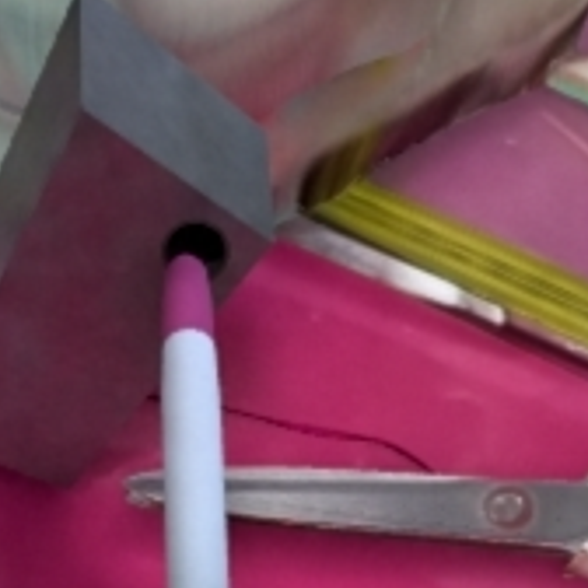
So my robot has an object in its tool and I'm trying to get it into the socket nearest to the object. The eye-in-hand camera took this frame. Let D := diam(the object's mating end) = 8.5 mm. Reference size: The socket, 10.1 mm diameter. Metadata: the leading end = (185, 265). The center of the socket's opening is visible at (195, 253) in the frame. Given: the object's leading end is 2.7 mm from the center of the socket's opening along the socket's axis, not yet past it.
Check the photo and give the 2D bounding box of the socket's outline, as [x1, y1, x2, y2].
[165, 223, 225, 280]
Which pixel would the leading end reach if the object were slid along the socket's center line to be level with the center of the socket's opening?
(185, 252)
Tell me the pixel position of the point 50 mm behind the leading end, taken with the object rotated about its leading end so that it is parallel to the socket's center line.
(196, 533)
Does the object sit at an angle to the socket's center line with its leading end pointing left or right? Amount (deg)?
0°
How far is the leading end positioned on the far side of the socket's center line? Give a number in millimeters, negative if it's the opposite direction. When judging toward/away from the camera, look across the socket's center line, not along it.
-0.2
